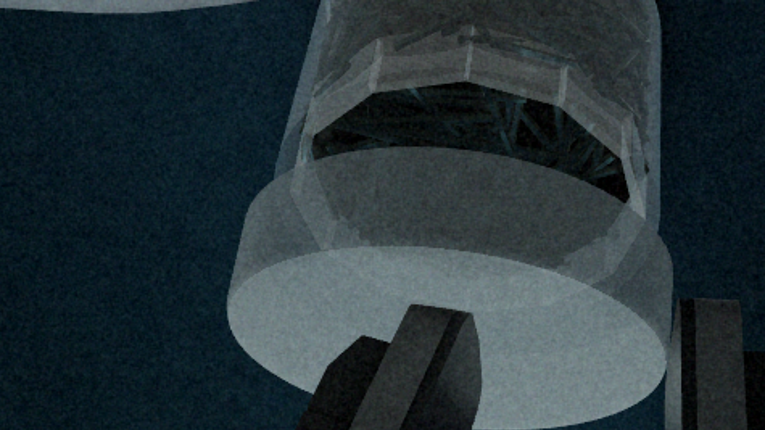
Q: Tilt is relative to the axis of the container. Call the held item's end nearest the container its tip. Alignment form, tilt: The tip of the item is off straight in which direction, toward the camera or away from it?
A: The tip is off straight by 11° toward the camera.
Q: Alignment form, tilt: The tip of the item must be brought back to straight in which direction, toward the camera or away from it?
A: The tip must be brought back 11° away from the camera.
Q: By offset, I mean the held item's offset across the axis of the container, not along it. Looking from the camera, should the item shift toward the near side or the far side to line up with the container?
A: Far side
